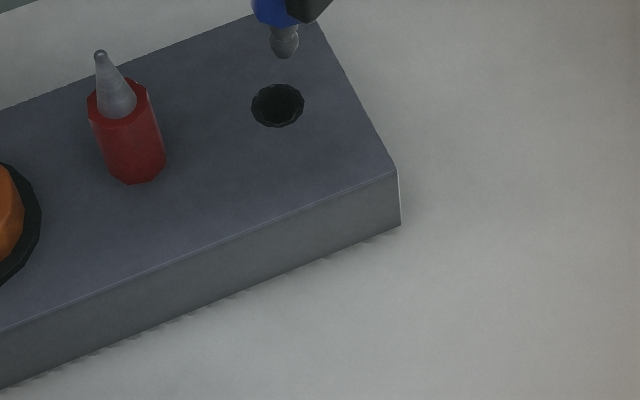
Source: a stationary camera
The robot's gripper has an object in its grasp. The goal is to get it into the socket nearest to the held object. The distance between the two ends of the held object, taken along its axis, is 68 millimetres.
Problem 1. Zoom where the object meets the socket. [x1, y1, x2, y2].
[190, 0, 410, 220]
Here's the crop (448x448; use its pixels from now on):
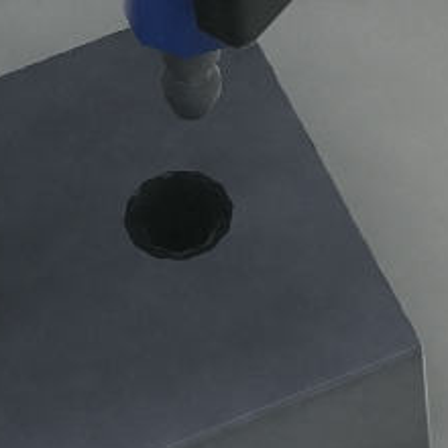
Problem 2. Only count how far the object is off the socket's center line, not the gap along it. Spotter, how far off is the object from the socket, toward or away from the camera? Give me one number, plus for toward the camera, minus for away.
-4 mm
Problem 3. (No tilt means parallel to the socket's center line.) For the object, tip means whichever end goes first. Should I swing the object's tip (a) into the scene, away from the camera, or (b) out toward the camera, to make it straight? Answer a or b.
a
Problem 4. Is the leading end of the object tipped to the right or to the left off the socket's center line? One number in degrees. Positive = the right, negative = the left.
-6
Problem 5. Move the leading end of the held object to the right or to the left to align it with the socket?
left
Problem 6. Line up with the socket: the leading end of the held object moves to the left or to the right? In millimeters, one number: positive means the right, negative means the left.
-4
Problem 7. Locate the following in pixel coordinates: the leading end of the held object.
[191, 108]
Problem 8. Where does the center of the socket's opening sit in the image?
[178, 215]
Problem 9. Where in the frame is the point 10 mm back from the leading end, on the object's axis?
[190, 56]
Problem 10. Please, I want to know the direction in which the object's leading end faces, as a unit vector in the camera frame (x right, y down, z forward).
[0.00, 0.62, 0.79]
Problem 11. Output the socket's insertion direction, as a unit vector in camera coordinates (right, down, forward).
[0.09, 0.52, 0.85]
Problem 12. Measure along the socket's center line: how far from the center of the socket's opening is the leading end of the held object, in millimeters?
18 mm
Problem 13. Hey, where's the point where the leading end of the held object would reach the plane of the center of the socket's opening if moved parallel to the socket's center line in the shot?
[205, 186]
